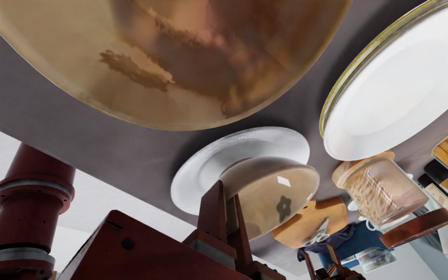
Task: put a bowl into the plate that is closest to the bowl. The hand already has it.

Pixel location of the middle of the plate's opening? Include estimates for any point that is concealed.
[243, 180]

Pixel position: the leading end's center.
[241, 175]

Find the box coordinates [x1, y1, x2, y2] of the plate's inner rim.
[173, 130, 307, 215]

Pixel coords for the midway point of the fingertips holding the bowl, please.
[219, 195]

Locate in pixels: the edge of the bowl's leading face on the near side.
[235, 161]

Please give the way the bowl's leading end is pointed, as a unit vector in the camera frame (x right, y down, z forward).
[-0.38, -0.65, 0.66]

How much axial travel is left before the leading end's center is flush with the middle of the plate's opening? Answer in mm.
6 mm

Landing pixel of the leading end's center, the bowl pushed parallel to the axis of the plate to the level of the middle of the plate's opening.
[239, 171]

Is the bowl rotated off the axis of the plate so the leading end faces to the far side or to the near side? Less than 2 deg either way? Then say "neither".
neither

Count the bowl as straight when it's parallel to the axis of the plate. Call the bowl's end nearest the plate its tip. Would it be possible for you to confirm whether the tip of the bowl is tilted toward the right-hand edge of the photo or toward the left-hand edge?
It is tilted toward the left-hand edge.

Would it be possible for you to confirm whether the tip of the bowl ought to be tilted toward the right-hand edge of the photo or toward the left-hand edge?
It ought to be tilted toward the right-hand edge.

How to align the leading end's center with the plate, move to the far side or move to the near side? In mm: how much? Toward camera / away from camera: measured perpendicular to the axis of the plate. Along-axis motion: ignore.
Unclear from this view: probably between 19 mm to the far side and 30 mm to the far side. A closer look or another angle would help.
